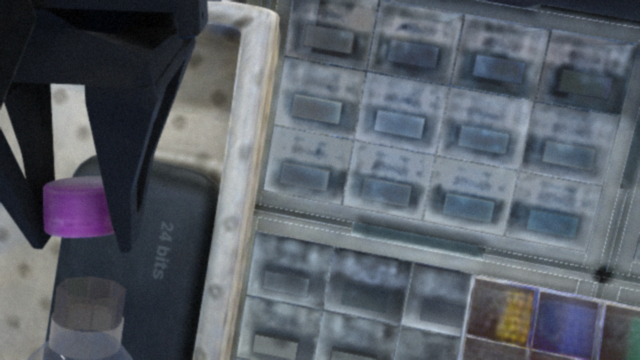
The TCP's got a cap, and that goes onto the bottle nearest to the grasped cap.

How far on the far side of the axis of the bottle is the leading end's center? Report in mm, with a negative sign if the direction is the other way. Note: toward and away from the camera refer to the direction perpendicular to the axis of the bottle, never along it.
4.2
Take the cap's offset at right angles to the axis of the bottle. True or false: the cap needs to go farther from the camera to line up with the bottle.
False
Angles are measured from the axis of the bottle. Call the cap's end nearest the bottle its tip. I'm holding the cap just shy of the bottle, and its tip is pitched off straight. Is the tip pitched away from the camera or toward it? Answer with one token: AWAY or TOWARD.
TOWARD
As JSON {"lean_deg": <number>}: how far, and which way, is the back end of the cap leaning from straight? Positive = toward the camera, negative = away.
{"lean_deg": -3}
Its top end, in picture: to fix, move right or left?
right
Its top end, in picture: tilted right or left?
left
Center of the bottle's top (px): (91, 288)
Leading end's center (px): (87, 227)
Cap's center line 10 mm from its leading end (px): (86, 201)
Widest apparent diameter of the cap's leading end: 85 px
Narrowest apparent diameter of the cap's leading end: 19 px
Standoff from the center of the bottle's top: 21.8 mm
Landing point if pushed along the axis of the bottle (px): (81, 283)
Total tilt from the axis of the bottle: 10°
